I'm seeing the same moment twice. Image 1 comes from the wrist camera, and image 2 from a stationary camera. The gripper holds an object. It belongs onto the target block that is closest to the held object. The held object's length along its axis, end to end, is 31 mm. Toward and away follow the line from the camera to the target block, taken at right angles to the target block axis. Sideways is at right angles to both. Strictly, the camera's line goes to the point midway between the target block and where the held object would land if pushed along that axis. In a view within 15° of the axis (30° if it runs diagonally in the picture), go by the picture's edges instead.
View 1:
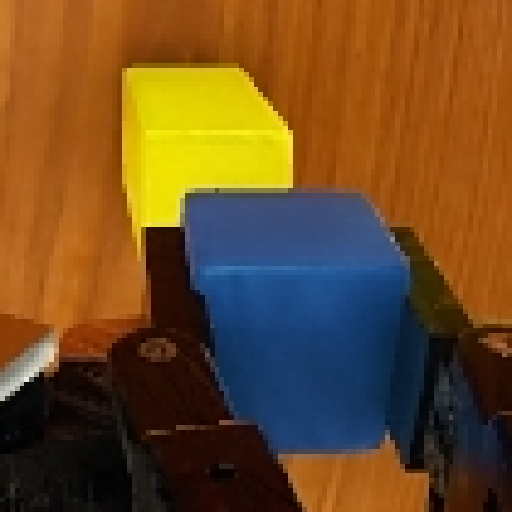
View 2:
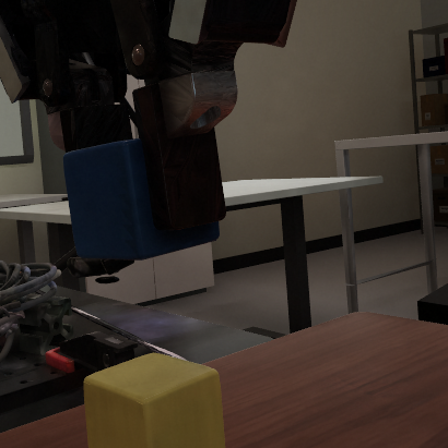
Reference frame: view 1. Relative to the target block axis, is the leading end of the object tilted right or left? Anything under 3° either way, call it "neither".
right

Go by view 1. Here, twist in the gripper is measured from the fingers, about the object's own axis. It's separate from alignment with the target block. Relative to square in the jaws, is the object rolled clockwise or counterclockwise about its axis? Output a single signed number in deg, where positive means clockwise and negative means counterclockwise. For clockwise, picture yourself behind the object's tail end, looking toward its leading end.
+1

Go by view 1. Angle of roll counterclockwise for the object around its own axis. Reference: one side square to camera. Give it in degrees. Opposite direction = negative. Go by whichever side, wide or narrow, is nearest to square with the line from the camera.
-20

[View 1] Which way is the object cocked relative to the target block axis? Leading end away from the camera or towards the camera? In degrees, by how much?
towards, 1°

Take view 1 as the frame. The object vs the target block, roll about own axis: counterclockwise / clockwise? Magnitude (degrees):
clockwise, 1°
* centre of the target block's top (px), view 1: (217, 204)
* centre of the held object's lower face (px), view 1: (267, 273)
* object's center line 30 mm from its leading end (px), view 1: (295, 365)
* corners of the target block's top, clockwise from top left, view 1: (142, 132), (295, 130), (287, 271), (140, 275)
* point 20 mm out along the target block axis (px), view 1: (234, 241)
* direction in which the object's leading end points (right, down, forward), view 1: [0.04, -0.35, 0.94]
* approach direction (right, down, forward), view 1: [-0.01, -0.31, 0.95]
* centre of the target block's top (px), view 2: (150, 372)
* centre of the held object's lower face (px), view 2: (148, 249)
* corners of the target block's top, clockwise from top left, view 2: (79, 375), (153, 350), (222, 368), (145, 399)
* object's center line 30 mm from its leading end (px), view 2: (132, 144)
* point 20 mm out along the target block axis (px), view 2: (144, 303)
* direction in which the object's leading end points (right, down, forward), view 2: [0.15, 0.99, 0.02]
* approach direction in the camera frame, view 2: [0.08, 1.00, 0.04]
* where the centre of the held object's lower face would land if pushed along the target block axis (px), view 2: (158, 373)
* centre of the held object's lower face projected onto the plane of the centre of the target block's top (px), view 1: (232, 201)

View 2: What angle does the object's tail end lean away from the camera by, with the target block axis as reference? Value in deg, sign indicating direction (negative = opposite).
+1
